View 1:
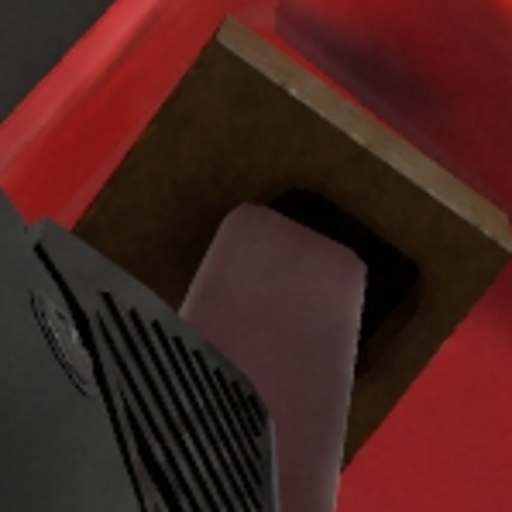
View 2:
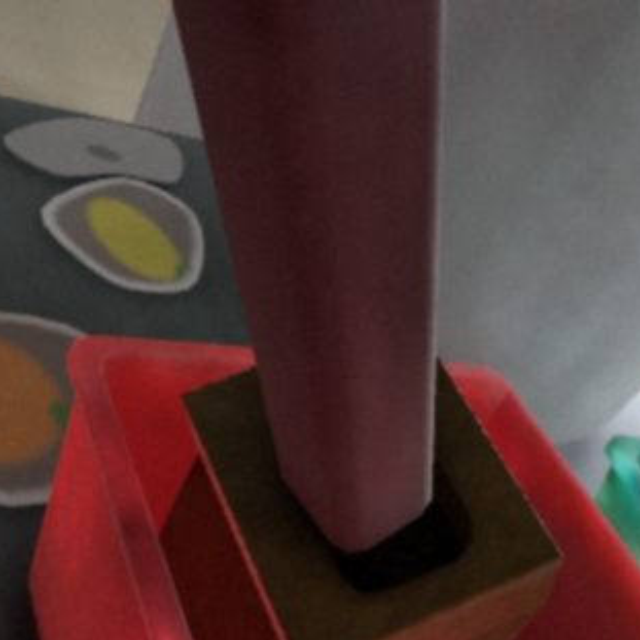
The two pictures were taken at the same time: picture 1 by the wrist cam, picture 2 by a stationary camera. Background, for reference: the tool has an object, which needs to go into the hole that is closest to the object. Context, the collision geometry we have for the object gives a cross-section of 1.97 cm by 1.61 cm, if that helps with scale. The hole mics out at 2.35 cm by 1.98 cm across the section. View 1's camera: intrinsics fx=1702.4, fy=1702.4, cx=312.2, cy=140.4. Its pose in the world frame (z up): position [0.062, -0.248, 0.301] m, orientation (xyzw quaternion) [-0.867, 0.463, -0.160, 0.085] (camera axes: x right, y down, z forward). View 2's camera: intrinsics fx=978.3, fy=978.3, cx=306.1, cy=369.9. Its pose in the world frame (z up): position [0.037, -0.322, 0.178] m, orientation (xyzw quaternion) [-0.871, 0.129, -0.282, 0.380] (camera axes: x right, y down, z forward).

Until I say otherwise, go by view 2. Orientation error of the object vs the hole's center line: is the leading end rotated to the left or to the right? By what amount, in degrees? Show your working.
Leading end at (353,480)
50 mm back along its center line: (328,241)
If it were straight, that would be at (344,251)
The difference has a component of 16.3 px to the left
At about 10.11 px/mm, that's 16.3 / 10.11 = 1.6 mm
Its tail end leans asin(1.6 / 50) = 2° that way, so its leading end points to the right
So: right, 2 degrees

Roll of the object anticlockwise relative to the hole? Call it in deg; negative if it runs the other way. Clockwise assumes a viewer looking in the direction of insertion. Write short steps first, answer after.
Across its leading end, its midline runs from (306,510) to (399,450)
Matched to the hole, that would run from (301,502) to (404,457)
So it's rolled about 10° anticlockwise
So: 10

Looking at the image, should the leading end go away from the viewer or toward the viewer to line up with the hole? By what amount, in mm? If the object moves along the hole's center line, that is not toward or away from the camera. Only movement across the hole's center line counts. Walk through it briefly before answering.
View 2: leading end at (353,480), hole at (383,502)
View 1: leading end at (279,281), hole at (320,287)
Let g be the gap along the axis, d the offset away from view 2's camera, and s the offset to the right in view 2
s ≈ -4.1 mm
In view 2 it looks 3.0 mm out along the axis: 0.43 g + 0.9 d + 0.03 s = 3.0
In view 1 it looks -0.3 mm out along the axis: 0.31 g - 0.79 d - 0.52 s = -0.3
Solving: g = 0.4 mm, d = 3.3 mm
So: toward, 3.3 mm

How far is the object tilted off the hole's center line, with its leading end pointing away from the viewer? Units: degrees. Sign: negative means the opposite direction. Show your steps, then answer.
Leading end at (353,480)
50 mm back along its center line: (328,241)
If it were straight, that would be at (344,251)
The difference has a component of 10.4 px away from the viewer
At about 7.79 px/mm, that's 10.4 / 7.79 = 1.3 mm
Its tail end leans asin(1.3 / 50) = 1° that way, so its leading end points toward the viewer
So: -1
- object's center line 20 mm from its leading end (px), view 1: (264,333)
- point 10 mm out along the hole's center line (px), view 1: (318,312)
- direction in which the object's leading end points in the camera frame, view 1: [0.07, -0.22, 0.97]
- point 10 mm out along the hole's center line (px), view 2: (383,469)
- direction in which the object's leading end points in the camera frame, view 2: [0.09, 0.57, 0.82]
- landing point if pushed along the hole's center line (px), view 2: (353,481)
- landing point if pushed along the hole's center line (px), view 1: (279,280)

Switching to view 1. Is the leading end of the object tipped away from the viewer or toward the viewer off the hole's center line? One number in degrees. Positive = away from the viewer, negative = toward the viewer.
0
